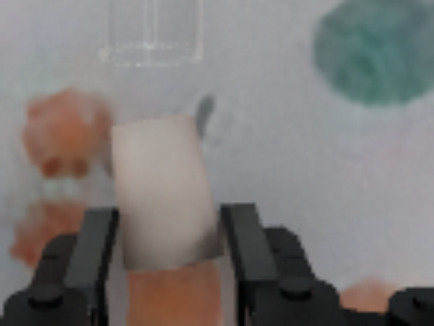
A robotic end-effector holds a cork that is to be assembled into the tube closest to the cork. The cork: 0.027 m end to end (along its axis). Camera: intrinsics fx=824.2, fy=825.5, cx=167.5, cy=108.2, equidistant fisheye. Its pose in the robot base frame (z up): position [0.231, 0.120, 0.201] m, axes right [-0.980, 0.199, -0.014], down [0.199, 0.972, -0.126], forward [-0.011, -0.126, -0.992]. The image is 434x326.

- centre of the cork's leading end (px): [151, 120]
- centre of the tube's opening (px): [151, 57]
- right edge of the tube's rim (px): [197, 57]
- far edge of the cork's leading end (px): [151, 122]
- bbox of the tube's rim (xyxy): [106, 48, 196, 66]
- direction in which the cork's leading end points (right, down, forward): [-0.16, -0.98, 0.07]
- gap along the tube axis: 0.012 m
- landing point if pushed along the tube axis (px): [150, 59]
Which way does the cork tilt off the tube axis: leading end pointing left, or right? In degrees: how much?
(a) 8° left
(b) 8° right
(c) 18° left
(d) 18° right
a
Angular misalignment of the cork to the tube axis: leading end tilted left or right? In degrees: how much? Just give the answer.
left, 8°
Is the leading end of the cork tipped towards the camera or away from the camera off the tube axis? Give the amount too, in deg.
towards, 3°
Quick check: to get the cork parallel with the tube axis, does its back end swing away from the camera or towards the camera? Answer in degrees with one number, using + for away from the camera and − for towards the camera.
-3
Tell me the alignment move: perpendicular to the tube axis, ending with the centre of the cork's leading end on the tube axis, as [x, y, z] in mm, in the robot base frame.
[-0.2, 0.0, 1.2]
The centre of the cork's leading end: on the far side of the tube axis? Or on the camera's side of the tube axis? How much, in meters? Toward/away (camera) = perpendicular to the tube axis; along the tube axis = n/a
Hard to tell from this view: somewhere between 0.011 m to the camera's side and 0.004 m to the far side. I'd look again from closer, or from another side.
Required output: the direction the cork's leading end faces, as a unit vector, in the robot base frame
[-0.04, -1.00, 0.06]
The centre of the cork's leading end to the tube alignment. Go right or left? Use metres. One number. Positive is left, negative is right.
0.000
